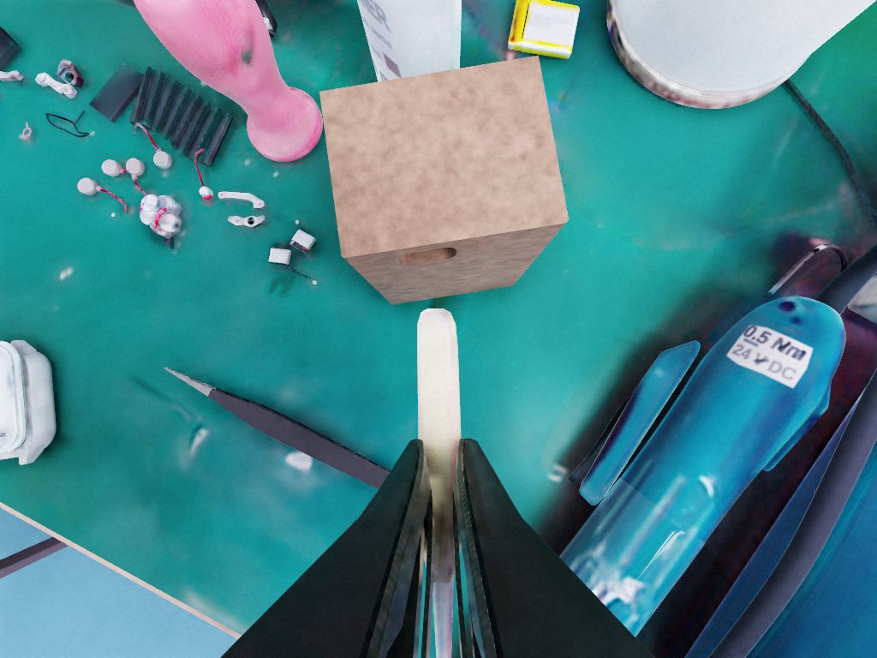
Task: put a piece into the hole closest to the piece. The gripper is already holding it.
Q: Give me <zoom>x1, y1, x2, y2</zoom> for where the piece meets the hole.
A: <zoom>320, 160, 600, 440</zoom>
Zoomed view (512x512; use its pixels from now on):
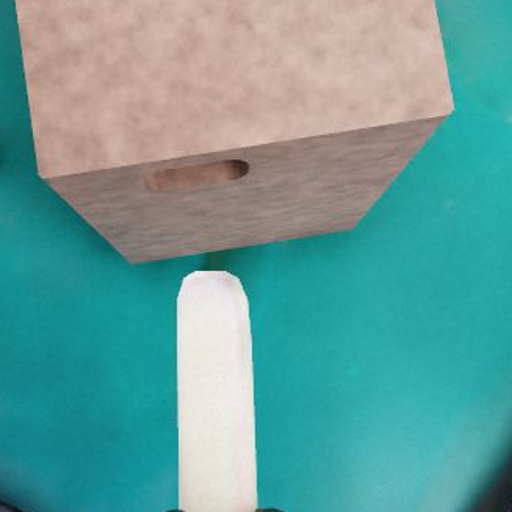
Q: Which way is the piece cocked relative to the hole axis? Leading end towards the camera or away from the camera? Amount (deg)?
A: towards, 1°
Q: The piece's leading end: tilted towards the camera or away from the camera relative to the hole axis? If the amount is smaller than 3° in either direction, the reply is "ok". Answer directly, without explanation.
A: ok
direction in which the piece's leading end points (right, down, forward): [-0.02, -1.00, 0.07]
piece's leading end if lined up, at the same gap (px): x=210, y=271
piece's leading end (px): x=211, y=271
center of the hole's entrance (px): x=195, y=176
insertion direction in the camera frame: [-0.15, -0.99, 0.08]
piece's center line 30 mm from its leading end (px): x=214, y=488
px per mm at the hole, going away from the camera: 1.9
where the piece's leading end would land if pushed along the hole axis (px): x=196, y=176
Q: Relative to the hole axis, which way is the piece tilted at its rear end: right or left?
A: left
